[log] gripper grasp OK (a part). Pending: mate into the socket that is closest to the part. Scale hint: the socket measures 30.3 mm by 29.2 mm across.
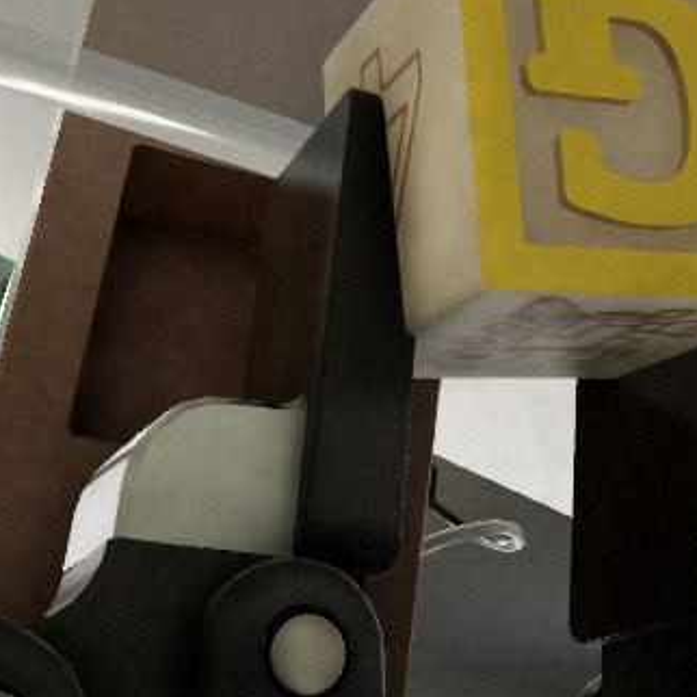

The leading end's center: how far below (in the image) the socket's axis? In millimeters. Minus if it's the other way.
-4.9
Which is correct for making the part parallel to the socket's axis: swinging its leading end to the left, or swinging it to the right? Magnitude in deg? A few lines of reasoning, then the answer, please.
Leading end at [473, 222]
30 mm back along its center line: [643, 103]
If it were straight, that would be at [635, 76]
The difference has a component of 7.7 px to the right
At about 12.17 px/mm, that's 7.7 / 12.17 = 0.6 mm
Its rear end leans asin(0.6 / 30) = 1° that way, so its leading end points to the left
Final answer: Right, 1°
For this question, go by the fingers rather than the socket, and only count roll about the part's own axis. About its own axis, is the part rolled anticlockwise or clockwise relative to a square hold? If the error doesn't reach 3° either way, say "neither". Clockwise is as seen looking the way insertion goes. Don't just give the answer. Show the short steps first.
Across its leading end, its midline runs from [462, 75] to [486, 380]
Square in the fingers, that would run from [488, 81] to [457, 377]
So it's rolled about 11° anticlockwise
Final answer: Anticlockwise
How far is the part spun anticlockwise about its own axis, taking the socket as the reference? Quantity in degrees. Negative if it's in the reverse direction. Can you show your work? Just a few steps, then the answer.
Across its leading end, its midline runs from [462, 75] to [486, 380]
Matched to the socket, that would run from [492, 82] to [453, 376]
So it's rolled about 12° anticlockwise
Final answer: 12
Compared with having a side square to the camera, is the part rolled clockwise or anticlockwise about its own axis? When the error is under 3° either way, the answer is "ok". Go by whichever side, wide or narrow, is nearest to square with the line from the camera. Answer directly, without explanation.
Clockwise
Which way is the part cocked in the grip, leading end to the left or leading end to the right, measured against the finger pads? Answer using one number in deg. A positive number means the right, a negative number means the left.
2
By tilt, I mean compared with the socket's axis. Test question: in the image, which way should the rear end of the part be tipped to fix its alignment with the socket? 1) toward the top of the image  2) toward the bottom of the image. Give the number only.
1
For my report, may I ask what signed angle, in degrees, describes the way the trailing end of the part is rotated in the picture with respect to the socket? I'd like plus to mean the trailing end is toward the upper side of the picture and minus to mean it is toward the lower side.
-4°
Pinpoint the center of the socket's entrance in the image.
[250, 314]
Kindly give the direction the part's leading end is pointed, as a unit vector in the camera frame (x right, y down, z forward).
[-0.44, 0.29, 0.85]
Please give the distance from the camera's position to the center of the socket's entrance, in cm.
13.5 cm
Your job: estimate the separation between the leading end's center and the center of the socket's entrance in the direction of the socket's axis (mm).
20.0 mm
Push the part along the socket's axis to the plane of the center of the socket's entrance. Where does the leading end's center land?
[398, 291]
